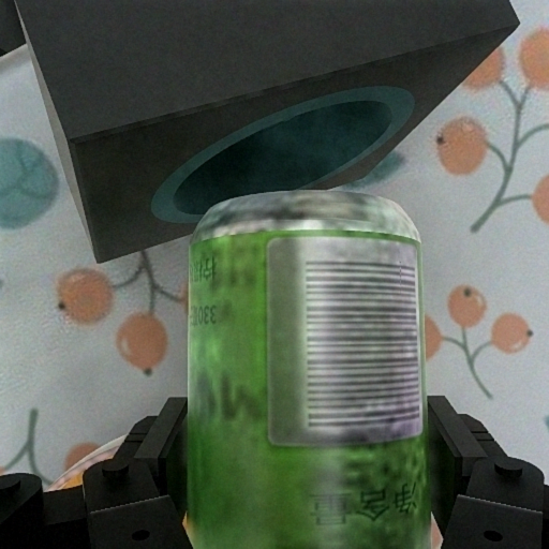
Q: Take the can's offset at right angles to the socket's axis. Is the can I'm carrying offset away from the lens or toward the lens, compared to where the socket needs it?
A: It's offset away from the lens.
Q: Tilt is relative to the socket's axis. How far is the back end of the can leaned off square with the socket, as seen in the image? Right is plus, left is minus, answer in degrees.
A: -21°
